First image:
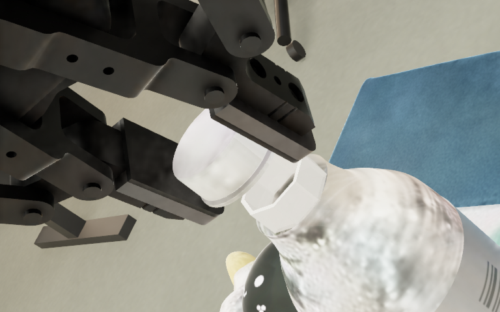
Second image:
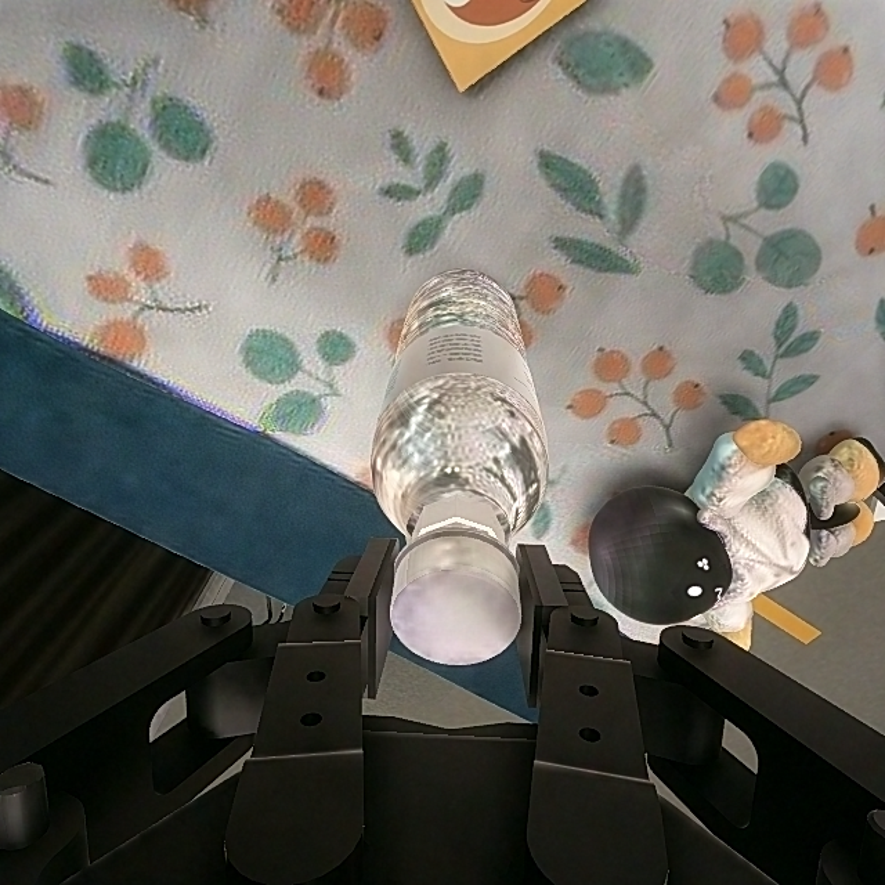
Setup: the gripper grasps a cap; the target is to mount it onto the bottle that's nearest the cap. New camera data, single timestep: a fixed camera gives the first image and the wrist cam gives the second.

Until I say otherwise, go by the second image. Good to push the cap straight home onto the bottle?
No. Shift the cap 3.8 mm away from the camera. Then guide it straight on.
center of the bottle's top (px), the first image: (271, 178)
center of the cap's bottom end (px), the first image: (240, 162)
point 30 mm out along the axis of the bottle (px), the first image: (199, 122)
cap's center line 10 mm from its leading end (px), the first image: (216, 143)
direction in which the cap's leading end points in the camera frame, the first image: [0.69, 0.56, 0.46]
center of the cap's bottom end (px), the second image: (456, 578)
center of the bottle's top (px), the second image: (457, 556)
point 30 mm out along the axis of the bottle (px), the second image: (456, 642)
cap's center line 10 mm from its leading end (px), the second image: (455, 607)
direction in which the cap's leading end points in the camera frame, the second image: [0.04, -0.47, 0.88]
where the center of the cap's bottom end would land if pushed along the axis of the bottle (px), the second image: (457, 545)
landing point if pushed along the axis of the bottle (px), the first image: (271, 186)
